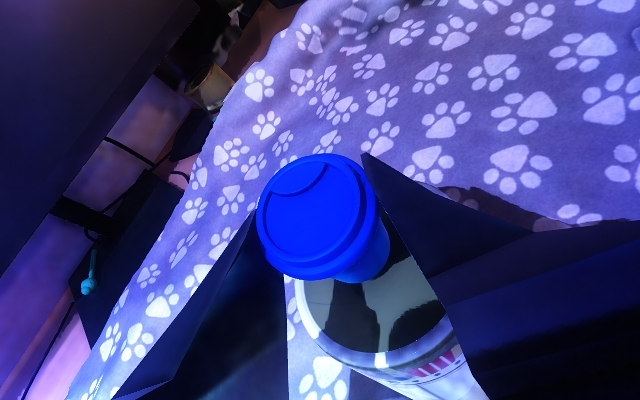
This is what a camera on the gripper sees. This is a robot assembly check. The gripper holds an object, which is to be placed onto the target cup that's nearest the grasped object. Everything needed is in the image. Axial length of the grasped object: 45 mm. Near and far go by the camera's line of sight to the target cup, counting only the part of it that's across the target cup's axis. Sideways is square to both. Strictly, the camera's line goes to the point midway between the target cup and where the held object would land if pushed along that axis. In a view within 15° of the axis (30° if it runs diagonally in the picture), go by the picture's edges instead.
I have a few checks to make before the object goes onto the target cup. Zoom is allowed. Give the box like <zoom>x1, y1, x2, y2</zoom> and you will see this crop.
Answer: <zoom>200, 50, 550, 400</zoom>
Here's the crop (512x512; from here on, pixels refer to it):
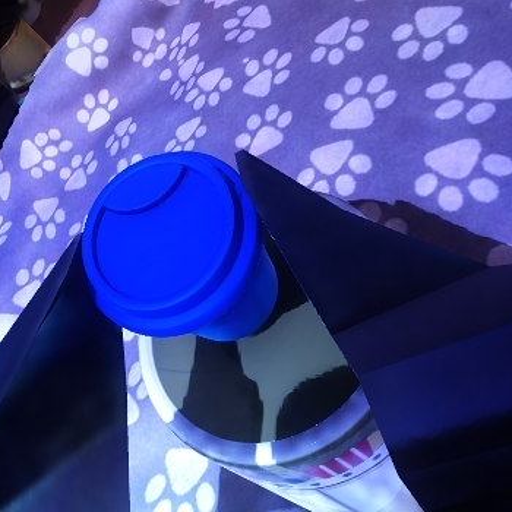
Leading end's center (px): (228,290)
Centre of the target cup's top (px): (253,310)
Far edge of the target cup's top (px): (173,248)
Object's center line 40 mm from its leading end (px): (163,236)
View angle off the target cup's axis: 34.1 degrees
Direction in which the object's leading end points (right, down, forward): [0.40, 0.38, 0.83]
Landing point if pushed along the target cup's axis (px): (242,300)
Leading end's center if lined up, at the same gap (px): (239,299)
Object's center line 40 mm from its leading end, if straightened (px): (134,217)

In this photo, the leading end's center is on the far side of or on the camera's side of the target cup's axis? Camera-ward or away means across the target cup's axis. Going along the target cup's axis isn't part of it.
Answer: Far side

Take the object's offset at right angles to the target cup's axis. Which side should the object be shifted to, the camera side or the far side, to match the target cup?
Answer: The camera side, 4.7 mm.

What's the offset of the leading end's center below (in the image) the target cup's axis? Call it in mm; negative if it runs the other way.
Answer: -0.1

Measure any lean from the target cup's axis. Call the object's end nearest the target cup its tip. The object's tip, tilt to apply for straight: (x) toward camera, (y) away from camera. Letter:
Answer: x
